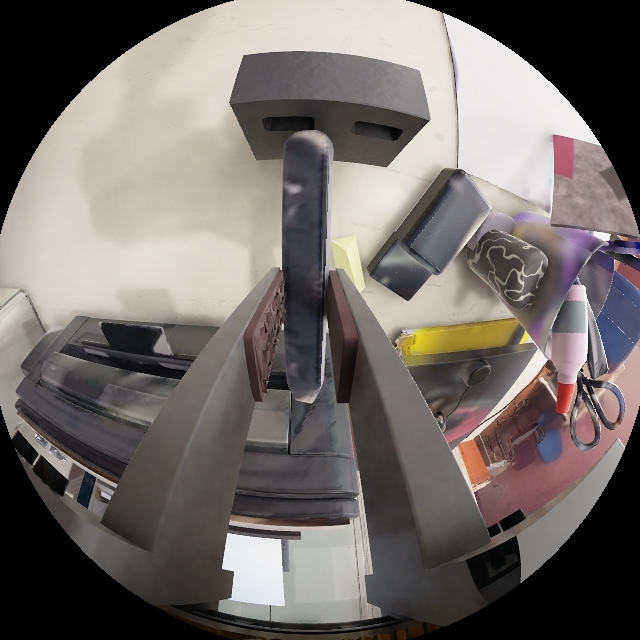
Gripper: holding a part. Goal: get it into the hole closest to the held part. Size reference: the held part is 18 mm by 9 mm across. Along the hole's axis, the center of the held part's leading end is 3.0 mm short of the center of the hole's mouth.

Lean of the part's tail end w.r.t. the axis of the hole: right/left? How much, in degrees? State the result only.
1° right
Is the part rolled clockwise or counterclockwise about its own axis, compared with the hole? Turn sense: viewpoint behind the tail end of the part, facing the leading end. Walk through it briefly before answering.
Across its leading end, its midline runs from (294, 134) to (325, 131)
Matched to the hole, that would run from (293, 132) to (325, 133)
So it's rolled about 17° counterclockwise
Answer: Counterclockwise
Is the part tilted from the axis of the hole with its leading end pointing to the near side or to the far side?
Near side
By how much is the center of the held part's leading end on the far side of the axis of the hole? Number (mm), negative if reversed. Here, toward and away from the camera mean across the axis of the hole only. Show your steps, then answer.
Leading end at (309, 132), hole at (288, 123)
Gap along the axis ≈ 3.0 mm
Pushed straight in, it lands at (309, 127)
Its miss has a component of 2.3 px to the far side
Scale that way ≈ 1.37 px/mm
Offset = 2.3 / 1.37 = 1.7 mm
Answer: 1.7
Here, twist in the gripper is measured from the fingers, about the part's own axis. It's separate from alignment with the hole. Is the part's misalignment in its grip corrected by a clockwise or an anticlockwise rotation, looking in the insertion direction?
Clockwise
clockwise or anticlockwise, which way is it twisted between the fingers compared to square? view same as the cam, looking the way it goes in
anticlockwise
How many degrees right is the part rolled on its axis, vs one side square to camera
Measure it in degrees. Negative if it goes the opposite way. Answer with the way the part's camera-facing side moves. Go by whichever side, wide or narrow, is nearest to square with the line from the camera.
-17
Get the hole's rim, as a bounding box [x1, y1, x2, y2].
[261, 116, 315, 131]
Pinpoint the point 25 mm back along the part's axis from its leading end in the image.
(307, 191)
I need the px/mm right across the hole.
2.7
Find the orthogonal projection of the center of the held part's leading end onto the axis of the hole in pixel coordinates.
(288, 129)
